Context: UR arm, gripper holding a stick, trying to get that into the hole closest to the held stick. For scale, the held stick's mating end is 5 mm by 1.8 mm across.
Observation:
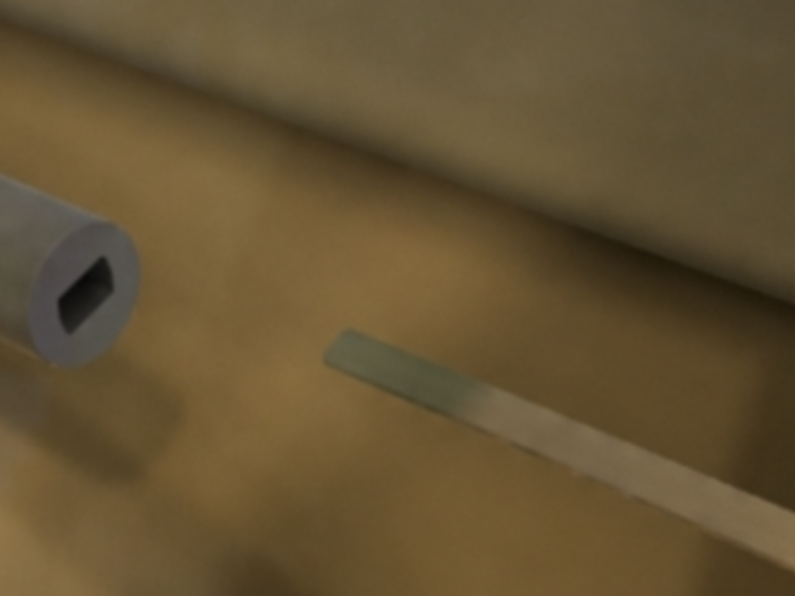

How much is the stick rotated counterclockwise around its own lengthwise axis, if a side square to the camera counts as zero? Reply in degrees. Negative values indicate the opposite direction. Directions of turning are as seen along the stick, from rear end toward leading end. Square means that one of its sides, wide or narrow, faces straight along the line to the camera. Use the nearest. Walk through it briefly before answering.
Across its leading end, its midline runs from [320, 362] to [349, 329]
Square to the camera, that would run from [325, 366] to [344, 325]
So it's rolled about 24° clockwise
=> -24
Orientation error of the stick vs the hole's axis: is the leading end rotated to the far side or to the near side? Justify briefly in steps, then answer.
If it were straight, the stick would be seen about 56° from end-on
It's seen about 48° from end-on
Its rear end leans 56 - 48 = 8° to the near side, so its leading end points to the far side
=> Far side
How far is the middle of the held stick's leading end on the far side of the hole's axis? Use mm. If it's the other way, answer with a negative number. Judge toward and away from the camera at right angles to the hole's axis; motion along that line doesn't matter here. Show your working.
Leading end at [335, 345], hole at [86, 295]
Gap along the axis ≈ 26.3 mm
Pushed straight in, it lands at [152, 266]
Its miss has a component of 48.9 px to the far side
Scale that way ≈ 6.08 px/mm
Offset = 48.9 / 6.08 = 8.0 mm
=> 8.0
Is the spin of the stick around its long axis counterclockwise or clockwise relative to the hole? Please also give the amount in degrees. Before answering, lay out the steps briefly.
Across its leading end, its midline runs from [320, 362] to [349, 329]
Matched to the hole, that would run from [319, 360] to [350, 331]
So it's rolled about 7° counterclockwise
=> Counterclockwise, 7°
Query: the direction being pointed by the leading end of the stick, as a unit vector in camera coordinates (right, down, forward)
[-0.66, -0.35, 0.67]
